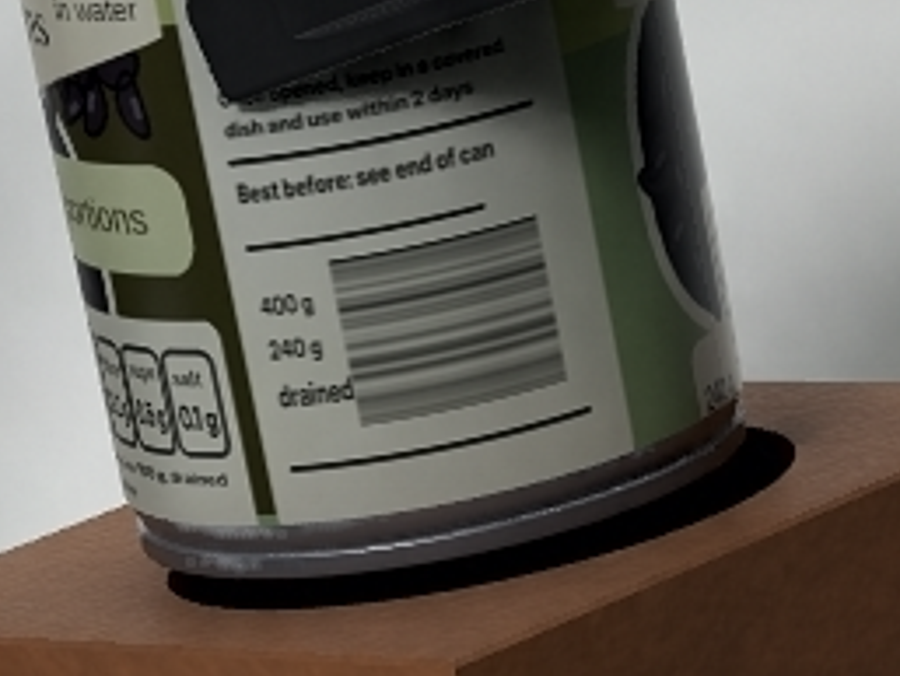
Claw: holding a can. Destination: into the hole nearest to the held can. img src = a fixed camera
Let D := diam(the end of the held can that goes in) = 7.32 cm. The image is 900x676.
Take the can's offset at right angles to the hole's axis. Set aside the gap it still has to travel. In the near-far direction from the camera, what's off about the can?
It's too far from the camera.
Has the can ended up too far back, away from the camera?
Yes
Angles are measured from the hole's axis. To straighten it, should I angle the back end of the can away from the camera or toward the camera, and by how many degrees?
Away from the camera, 2 degrees
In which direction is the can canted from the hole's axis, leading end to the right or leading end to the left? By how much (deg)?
left, 1 degree
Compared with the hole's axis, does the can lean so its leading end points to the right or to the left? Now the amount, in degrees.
left, 1 degree
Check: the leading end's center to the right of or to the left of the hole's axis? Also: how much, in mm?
left, 3.5 mm
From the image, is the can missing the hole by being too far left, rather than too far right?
Yes
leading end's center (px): (443, 484)
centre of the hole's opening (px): (480, 513)
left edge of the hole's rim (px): (166, 580)
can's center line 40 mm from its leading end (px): (378, 152)
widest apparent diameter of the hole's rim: 642 px
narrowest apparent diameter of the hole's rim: 134 px
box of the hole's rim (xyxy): [167, 422, 796, 609]
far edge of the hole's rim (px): (466, 451)
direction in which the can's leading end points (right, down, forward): [0.19, 0.95, 0.27]
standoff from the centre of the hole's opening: 3.3 mm
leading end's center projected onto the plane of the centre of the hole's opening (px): (449, 512)
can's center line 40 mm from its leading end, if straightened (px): (372, 151)
